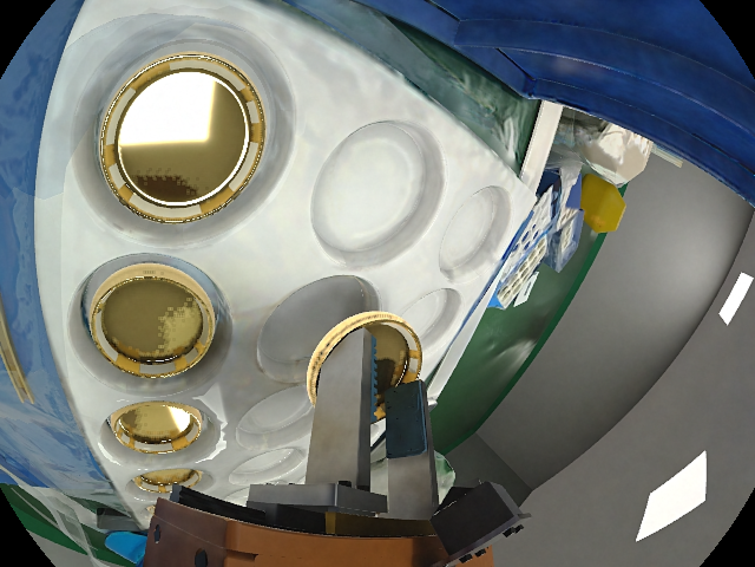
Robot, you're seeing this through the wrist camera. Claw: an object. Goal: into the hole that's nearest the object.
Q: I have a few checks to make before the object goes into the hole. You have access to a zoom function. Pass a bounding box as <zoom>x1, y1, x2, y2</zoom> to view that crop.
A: <zoom>200, 220, 460, 480</zoom>
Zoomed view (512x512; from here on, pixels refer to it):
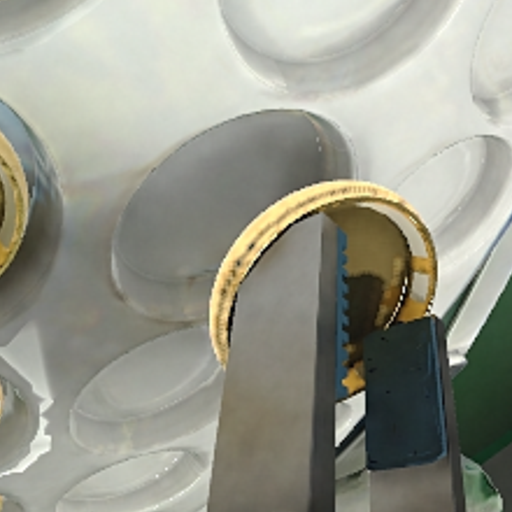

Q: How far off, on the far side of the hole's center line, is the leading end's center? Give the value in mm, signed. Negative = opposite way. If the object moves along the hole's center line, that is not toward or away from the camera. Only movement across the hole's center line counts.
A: -0.3

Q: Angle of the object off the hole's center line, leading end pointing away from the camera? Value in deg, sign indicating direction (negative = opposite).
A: 21

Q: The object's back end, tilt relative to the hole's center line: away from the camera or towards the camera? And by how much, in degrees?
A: Towards, 21 degrees

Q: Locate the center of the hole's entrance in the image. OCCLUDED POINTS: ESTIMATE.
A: [244, 227]

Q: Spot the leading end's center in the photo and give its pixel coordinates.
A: [321, 293]

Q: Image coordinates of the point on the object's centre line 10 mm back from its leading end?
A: [340, 310]

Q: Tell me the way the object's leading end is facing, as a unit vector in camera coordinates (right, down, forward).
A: [-0.52, -0.22, 0.82]

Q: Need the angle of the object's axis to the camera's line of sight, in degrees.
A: 41 degrees

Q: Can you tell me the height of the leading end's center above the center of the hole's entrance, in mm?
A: 34.3 mm

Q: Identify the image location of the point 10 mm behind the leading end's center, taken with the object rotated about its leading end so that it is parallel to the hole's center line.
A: [342, 319]

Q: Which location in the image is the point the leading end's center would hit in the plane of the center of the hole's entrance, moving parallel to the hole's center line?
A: [262, 214]
